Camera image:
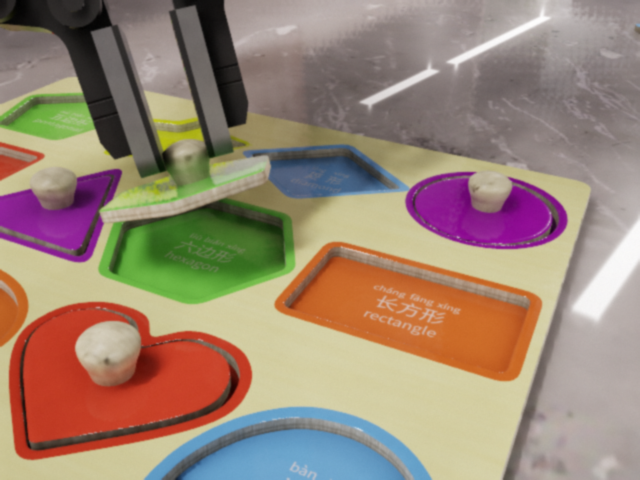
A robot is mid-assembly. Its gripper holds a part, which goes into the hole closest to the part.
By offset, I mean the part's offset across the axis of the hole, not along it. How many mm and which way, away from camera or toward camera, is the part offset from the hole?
3.3 mm away from the camera.
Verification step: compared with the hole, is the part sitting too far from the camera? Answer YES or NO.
YES
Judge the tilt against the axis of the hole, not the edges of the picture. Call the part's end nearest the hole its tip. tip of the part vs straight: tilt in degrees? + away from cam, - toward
-18.1°
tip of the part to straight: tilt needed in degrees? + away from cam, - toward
+18.1°
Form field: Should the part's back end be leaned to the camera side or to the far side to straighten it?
The back end should be leaned 18.1° to the camera side.
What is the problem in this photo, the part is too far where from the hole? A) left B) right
A
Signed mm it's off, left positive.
1.6 mm
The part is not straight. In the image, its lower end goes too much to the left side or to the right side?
right
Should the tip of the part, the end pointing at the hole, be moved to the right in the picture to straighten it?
No
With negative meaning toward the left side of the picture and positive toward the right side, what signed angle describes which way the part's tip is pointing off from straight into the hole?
+12.4°
